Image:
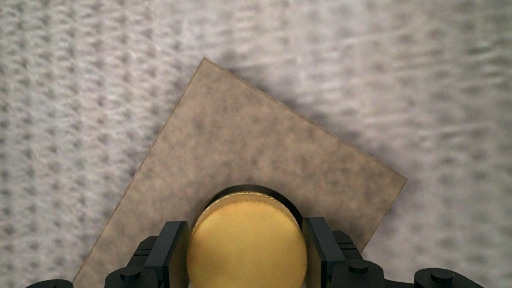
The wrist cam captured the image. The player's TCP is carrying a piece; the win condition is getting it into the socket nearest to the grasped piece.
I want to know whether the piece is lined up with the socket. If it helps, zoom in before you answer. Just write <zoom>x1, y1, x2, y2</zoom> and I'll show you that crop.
<zoom>140, 48, 380, 288</zoom>
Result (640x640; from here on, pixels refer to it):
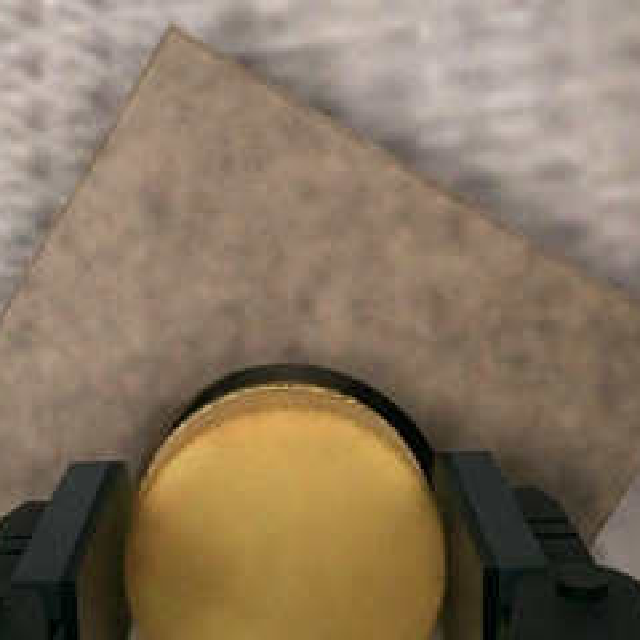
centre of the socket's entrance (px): (288, 529)
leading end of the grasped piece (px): (284, 530)
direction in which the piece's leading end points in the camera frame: [-0.04, -0.03, 1.00]
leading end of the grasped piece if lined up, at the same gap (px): (283, 536)
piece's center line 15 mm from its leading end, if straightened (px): (264, 557)
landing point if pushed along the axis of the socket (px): (289, 523)
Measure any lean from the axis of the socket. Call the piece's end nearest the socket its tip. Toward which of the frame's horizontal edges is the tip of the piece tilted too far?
Toward the top edge
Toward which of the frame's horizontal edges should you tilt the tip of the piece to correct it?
Toward the bottom edge
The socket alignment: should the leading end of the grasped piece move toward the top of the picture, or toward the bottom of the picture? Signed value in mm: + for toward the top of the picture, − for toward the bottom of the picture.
-1
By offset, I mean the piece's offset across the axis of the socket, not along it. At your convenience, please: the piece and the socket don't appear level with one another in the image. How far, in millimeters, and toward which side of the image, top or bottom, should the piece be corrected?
Toward the bottom, 1 mm
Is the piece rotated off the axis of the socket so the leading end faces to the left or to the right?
left
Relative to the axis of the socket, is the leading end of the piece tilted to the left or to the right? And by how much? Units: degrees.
left, 10°
